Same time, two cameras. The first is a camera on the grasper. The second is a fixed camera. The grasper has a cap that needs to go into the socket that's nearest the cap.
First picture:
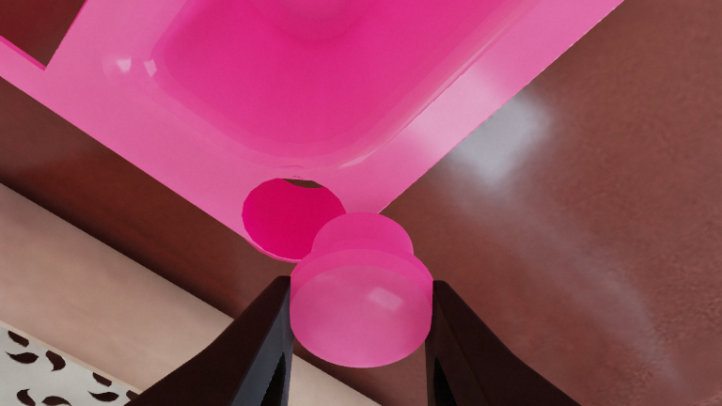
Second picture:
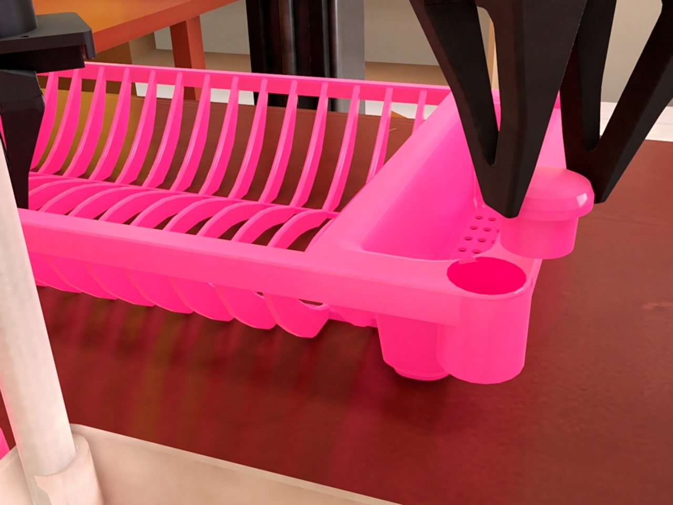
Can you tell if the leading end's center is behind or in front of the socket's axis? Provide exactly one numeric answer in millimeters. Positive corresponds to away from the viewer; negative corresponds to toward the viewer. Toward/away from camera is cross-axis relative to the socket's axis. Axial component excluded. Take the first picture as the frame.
0.0

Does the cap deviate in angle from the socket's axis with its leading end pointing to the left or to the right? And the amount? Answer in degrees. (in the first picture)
0 deg

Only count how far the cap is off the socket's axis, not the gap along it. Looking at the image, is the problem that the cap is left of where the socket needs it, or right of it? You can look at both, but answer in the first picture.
It's right of it.

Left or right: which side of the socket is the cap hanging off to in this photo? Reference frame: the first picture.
right
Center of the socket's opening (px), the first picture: [294, 219]
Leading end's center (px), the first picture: [362, 253]
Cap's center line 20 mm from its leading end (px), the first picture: [360, 320]
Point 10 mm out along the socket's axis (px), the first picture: [289, 247]
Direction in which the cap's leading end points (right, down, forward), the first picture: [0.02, -0.56, 0.83]
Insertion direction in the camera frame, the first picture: [0.03, -0.57, 0.82]
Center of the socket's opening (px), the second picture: [486, 275]
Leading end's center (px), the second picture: [536, 242]
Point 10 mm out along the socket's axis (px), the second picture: [488, 246]
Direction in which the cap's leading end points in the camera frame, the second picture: [0.02, 0.89, 0.45]
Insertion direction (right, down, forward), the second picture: [0.03, 0.89, 0.46]
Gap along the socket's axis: 9.0 mm
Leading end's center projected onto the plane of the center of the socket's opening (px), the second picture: [533, 268]
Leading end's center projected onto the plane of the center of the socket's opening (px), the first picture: [363, 228]

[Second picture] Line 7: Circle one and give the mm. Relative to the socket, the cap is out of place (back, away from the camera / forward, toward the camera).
Back, away from the camera, 7.3 mm
